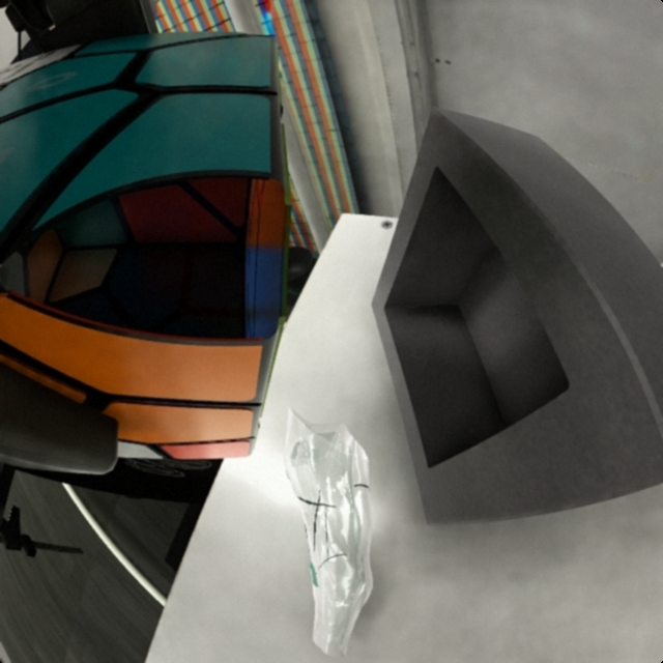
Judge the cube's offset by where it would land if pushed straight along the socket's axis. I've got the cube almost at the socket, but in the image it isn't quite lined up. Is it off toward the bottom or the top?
top

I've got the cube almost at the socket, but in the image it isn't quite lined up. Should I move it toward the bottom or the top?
bottom

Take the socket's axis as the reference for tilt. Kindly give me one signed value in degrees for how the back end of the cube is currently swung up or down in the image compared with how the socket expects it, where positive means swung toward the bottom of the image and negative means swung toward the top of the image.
-4°

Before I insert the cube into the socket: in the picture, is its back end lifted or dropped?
Lifted

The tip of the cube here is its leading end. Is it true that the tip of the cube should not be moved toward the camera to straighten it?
No

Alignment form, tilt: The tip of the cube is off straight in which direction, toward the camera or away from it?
The tip is off straight by 7° away from the camera.

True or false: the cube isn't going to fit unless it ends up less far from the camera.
False

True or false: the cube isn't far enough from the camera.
True

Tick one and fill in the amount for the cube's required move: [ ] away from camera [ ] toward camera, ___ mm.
Away from camera, 22.9 mm
